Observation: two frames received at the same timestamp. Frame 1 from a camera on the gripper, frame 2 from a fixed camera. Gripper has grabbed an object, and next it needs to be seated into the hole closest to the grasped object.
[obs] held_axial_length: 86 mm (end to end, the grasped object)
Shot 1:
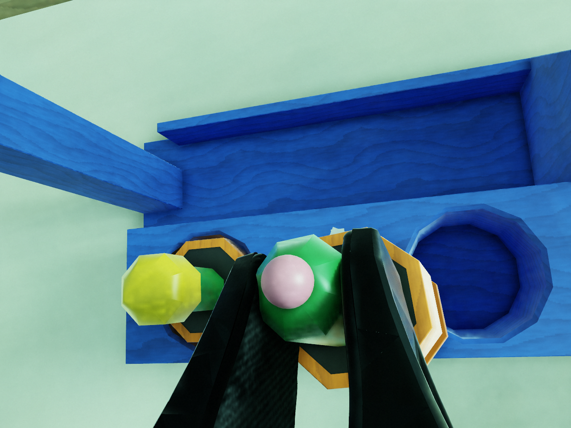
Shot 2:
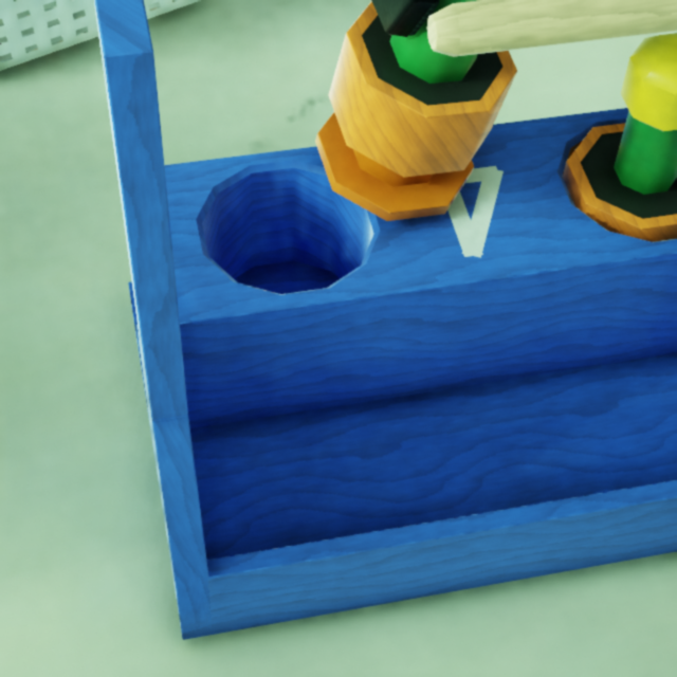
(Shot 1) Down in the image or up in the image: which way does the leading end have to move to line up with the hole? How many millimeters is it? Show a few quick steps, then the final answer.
Leading end at [382, 319], hole at [473, 272]
Gap along the axis ≈ 5.3 mm
Pushed straight in, it lands at [383, 318]
Its miss has a component of 45.9 px down in the image
Scale that way ≈ 2.92 px/mm
Offset = 45.9 / 2.92 = 15.7 mm
Final answer: Up, 15.7 mm
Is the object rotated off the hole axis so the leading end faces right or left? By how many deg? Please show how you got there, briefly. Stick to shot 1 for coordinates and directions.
Leading end at [382, 319]
50 mm back along its center line: [338, 301]
If it were straight, that would be at [368, 331]
The difference has a component of 29.9 px left
At about 4.15 px/mm, that's 29.9 / 4.15 = 7.2 mm
Its back end leans asin(7.2 / 50) = 8° that way, so its leading end points right
Final answer: Right, 8°
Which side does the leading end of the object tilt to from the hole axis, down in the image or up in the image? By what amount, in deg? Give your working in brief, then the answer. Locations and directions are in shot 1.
Leading end at [382, 319]
50 mm back along its center line: [338, 301]
If it were straight, that would be at [368, 331]
The difference has a component of 29.2 px up in the image
At about 4.24 px/mm, that's 29.2 / 4.24 = 6.9 mm
Its back end leans asin(6.9 / 50) = 8° that way, so its leading end points down in the image
Final answer: Down, 8°
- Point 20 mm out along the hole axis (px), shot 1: [482, 269]
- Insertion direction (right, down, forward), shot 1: [0.27, 0.16, 0.95]
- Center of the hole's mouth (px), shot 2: [287, 224]
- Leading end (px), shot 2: [393, 158]
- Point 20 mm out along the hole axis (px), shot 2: [288, 170]
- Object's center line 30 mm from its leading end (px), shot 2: [420, 84]
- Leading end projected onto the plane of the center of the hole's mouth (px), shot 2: [392, 172]
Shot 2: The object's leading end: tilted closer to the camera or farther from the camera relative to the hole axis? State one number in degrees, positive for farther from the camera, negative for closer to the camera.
+6
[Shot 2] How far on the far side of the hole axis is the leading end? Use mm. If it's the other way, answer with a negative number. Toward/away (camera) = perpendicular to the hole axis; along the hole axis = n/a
+21.2
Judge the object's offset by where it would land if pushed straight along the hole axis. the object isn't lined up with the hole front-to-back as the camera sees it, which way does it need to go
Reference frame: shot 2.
forward, toward the camera
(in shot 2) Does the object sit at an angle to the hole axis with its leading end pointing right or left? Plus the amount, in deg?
Left, 10°
